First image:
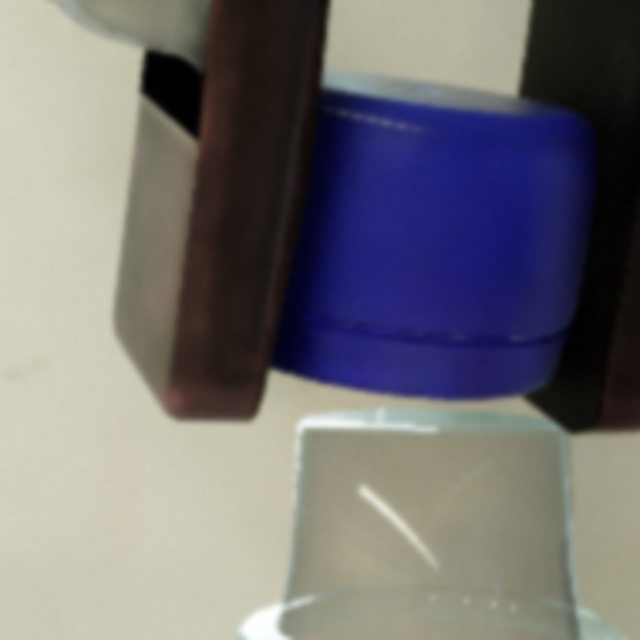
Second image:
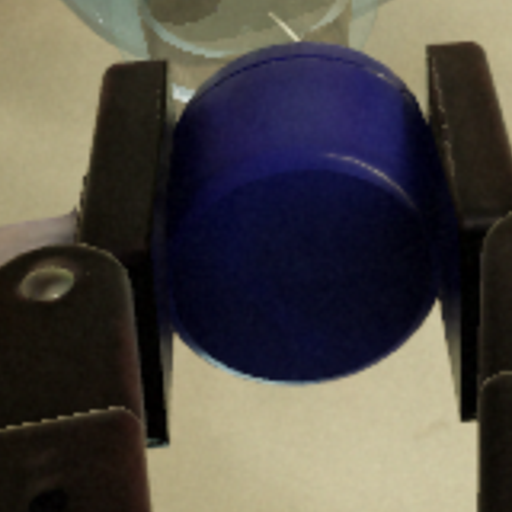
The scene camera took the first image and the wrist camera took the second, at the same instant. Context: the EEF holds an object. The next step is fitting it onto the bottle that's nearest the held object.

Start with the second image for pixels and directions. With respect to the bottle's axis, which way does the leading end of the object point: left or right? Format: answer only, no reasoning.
right
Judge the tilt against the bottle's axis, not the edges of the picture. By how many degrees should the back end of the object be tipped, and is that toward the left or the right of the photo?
3°, toward the right.
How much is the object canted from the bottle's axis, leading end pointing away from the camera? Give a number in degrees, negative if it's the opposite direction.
10
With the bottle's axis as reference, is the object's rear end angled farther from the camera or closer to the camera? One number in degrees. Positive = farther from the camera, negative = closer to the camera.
-10
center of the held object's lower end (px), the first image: (382, 353)
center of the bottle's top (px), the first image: (435, 424)
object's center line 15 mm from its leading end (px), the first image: (408, 174)
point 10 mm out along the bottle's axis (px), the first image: (437, 305)
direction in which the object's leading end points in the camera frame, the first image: [-0.14, 0.96, 0.24]
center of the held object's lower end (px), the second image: (301, 147)
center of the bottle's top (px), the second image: (254, 113)
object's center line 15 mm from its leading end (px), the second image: (302, 234)
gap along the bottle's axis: 6.1 mm
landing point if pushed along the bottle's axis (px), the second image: (297, 109)
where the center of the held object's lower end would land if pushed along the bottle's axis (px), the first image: (380, 426)
